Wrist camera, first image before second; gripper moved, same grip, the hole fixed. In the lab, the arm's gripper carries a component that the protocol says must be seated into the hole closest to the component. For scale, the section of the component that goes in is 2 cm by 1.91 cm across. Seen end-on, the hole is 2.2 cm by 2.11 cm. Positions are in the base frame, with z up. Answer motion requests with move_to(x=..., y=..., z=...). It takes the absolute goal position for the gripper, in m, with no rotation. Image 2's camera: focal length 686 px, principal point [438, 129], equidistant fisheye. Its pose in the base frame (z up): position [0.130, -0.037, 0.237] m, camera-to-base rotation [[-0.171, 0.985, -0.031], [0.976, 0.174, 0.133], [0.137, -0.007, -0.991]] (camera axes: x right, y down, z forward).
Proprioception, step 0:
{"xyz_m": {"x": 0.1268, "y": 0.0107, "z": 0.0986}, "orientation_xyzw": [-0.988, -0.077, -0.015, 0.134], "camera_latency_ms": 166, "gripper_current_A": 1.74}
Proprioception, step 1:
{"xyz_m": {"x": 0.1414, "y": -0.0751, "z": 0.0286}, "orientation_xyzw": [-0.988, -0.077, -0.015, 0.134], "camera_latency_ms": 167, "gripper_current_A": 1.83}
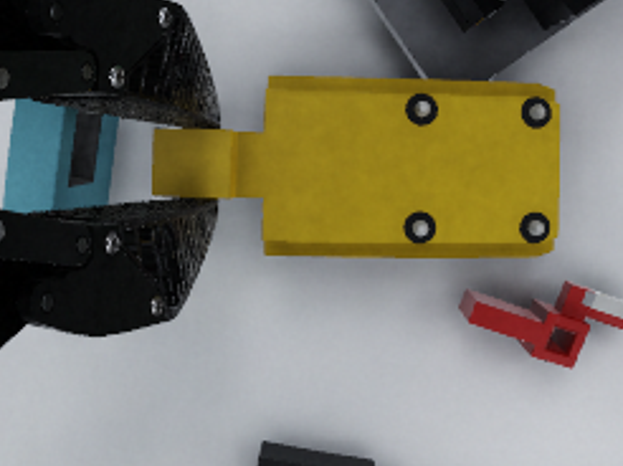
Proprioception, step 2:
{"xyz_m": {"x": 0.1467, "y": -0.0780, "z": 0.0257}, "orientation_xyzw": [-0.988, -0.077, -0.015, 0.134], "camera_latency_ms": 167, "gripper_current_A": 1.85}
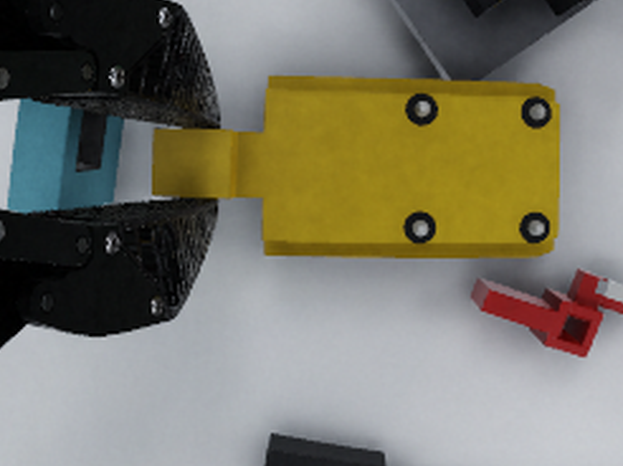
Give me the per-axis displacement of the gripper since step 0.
{"x": 0.0199, "y": -0.0887, "z": -0.0729}
